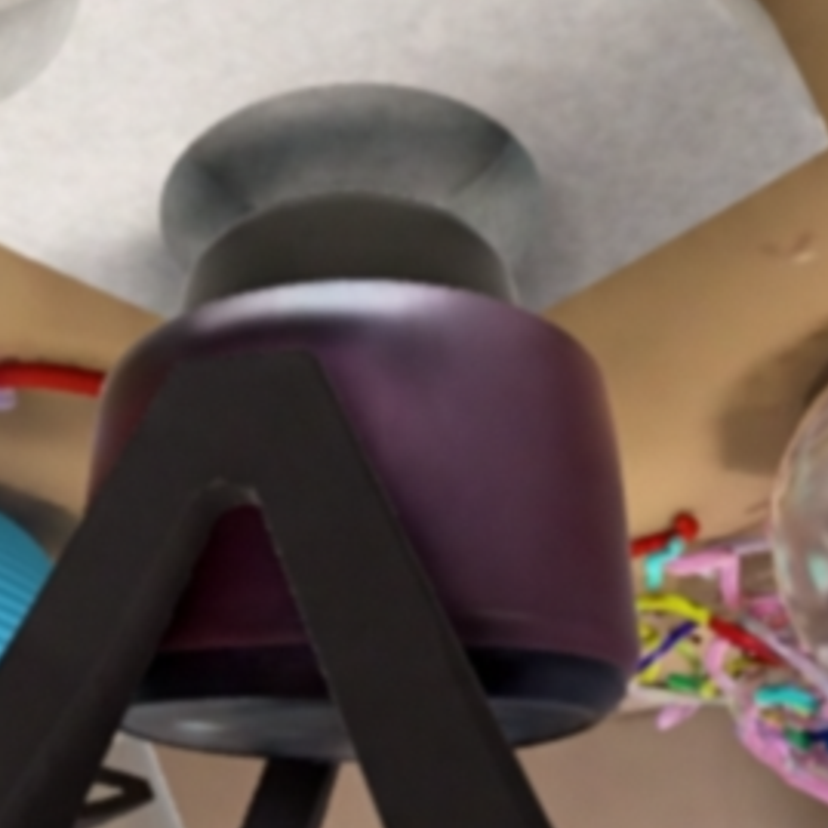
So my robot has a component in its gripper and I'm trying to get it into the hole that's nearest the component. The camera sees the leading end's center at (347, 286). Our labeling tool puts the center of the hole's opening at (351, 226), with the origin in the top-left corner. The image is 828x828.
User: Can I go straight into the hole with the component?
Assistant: Not yet. Shift the component 10 mm towards the camera. Then push it straight in.
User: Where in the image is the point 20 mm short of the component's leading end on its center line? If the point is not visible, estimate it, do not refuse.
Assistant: (348, 405)
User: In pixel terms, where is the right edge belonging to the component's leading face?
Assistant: (502, 284)
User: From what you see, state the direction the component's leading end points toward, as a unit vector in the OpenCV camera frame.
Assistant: [0.00, -0.80, 0.59]
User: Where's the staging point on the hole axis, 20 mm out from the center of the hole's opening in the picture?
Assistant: (355, 347)
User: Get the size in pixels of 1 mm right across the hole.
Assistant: 7.0
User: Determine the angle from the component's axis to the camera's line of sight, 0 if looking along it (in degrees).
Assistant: 55 deg
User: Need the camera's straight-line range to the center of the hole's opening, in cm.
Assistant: 13.1 cm
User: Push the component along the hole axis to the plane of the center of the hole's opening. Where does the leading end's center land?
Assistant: (347, 269)
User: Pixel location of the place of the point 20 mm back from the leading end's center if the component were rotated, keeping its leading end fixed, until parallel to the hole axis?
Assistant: (350, 405)
